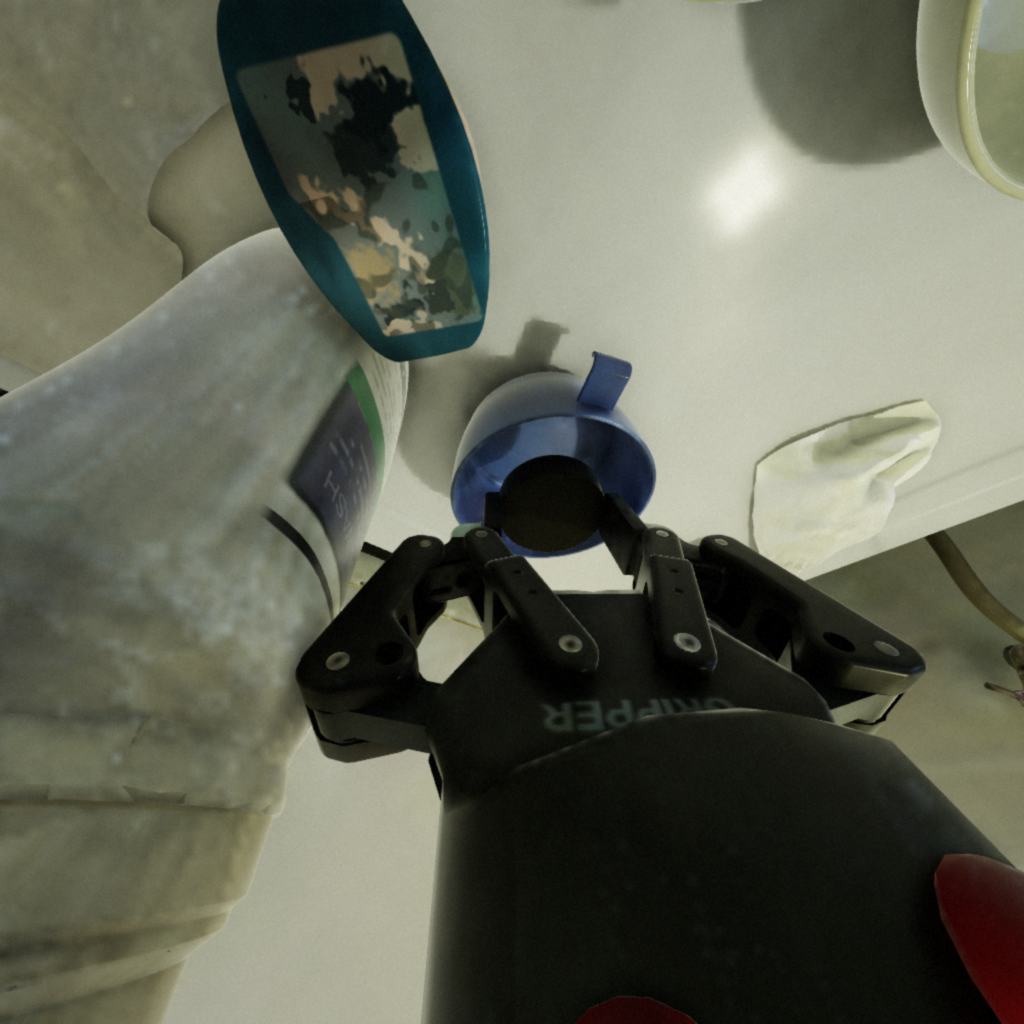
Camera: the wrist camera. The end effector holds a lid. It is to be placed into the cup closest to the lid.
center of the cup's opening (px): x=552, y=501
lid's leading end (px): x=549, y=497
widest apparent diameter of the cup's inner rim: 200 px
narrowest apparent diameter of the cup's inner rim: 136 px
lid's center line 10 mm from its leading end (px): x=551, y=510
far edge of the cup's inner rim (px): x=561, y=555
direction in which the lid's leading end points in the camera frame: [-0.04, -0.67, 0.74]
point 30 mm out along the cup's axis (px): x=560, y=547
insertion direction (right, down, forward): [-0.05, -0.74, 0.67]
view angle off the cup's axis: 47.0 degrees
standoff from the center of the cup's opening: 7.2 mm
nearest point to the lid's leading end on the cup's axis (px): x=554, y=511
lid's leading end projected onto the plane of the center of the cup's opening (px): x=547, y=487
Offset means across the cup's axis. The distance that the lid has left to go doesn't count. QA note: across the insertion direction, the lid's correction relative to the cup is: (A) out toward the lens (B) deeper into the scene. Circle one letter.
B
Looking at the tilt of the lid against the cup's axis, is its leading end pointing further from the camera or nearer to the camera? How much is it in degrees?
5.7 degrees further
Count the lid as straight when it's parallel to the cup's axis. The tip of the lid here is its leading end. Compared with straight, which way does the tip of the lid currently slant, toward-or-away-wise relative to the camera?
Away from the camera
